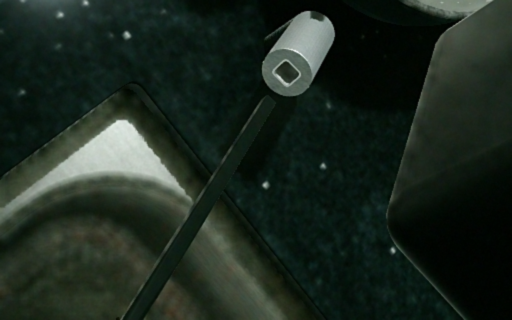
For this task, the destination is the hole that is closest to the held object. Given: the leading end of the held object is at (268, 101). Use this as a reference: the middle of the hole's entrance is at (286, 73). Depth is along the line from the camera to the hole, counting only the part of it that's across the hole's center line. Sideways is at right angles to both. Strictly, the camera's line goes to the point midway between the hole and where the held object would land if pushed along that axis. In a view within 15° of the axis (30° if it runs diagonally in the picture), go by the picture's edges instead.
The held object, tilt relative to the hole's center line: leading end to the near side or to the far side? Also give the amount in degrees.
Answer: Far side, 1°

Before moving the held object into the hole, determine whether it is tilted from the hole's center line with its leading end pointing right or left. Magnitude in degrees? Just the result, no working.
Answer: 0°

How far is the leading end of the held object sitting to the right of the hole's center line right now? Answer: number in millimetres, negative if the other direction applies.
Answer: 0.0

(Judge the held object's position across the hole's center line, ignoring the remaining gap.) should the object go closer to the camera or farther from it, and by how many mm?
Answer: closer to the camera, 3.8 mm

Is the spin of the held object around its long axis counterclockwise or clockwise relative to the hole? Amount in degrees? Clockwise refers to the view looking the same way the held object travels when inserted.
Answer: Clockwise, 1°
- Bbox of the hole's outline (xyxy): [272, 59, 300, 86]
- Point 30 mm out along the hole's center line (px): (268, 102)
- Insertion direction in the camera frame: [0.31, -0.55, 0.78]
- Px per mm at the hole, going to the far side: 1.8
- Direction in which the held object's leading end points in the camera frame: [0.30, -0.54, 0.79]
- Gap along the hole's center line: 23.3 mm
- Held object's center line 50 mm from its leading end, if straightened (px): (230, 161)
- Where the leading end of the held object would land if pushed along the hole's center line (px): (282, 78)
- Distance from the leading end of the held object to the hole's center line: 3.8 mm
